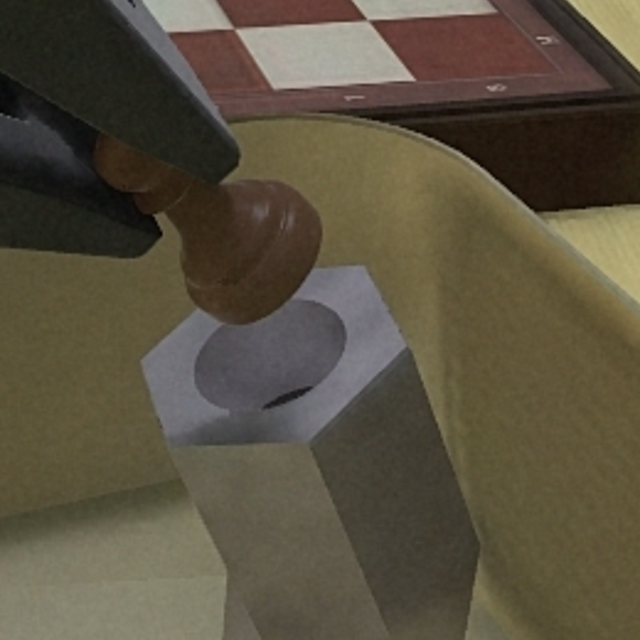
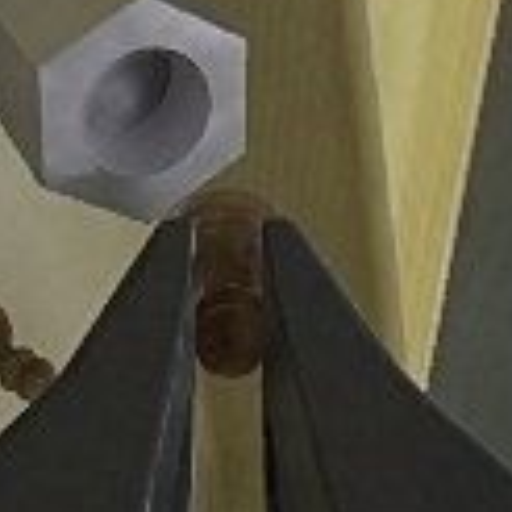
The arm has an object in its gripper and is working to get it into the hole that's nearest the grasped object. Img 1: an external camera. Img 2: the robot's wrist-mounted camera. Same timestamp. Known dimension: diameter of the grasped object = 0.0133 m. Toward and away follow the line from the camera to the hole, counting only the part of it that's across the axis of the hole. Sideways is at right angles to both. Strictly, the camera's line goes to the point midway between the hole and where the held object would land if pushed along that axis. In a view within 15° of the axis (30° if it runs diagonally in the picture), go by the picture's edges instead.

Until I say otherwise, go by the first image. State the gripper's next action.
Tilt the object's back end 23° right, pivoting on its leading end. Shift the object 0.003 m left and 0.009 m farther from the camera. Then slide it straight in.
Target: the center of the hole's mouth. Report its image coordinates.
(268, 353)
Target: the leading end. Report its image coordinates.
(265, 263)
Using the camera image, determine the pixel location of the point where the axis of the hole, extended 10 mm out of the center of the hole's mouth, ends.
(236, 276)
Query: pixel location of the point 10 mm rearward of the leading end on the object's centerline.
(189, 202)
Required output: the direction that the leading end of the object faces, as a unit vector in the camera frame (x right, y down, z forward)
[0.67, 0.48, 0.57]
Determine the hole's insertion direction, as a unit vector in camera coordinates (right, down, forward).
[0.33, 0.70, 0.63]
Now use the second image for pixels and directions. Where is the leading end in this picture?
(226, 243)
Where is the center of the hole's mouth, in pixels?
(146, 113)
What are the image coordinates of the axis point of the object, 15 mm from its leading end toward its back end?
(226, 326)
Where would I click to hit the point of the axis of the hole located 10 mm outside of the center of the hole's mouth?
(179, 148)
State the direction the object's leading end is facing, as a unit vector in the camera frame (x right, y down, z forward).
[0.01, -0.33, 0.94]
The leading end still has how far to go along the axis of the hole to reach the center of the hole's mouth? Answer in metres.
0.016 m
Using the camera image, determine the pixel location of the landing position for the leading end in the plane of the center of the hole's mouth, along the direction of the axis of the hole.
(170, 178)
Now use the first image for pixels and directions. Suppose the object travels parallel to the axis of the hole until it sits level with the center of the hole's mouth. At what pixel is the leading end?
(319, 395)
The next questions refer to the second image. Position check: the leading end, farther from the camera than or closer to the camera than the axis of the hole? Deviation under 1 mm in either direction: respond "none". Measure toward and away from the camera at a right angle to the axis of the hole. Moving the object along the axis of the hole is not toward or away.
Farther
